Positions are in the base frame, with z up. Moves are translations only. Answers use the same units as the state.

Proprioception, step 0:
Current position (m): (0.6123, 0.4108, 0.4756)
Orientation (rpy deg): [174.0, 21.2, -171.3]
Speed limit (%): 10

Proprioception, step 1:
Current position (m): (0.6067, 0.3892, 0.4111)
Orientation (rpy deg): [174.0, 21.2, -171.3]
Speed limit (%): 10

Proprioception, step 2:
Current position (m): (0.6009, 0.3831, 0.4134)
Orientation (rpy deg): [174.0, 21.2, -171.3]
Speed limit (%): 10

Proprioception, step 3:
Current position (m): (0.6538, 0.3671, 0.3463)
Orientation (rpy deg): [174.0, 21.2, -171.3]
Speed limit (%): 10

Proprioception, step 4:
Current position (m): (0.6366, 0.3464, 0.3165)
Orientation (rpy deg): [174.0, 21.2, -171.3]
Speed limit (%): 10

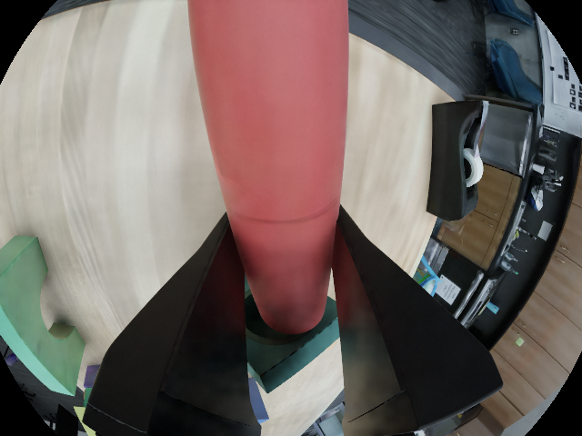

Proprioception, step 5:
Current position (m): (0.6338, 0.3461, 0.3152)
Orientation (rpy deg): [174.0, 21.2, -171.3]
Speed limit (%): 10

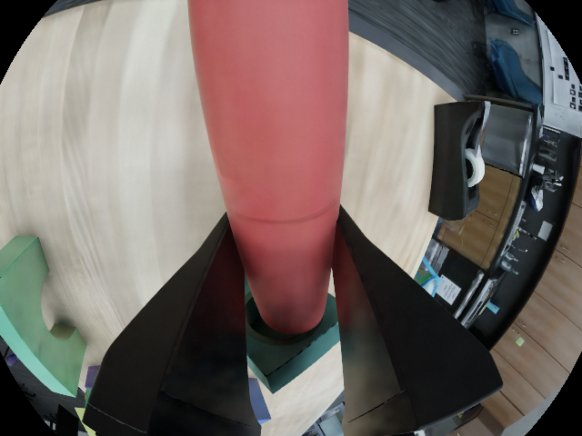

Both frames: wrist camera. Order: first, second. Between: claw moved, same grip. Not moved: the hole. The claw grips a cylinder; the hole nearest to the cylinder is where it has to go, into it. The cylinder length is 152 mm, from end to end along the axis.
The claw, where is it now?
(0.6338, 0.3461, 0.3152)
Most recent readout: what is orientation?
[174.0, 21.2, -171.3]
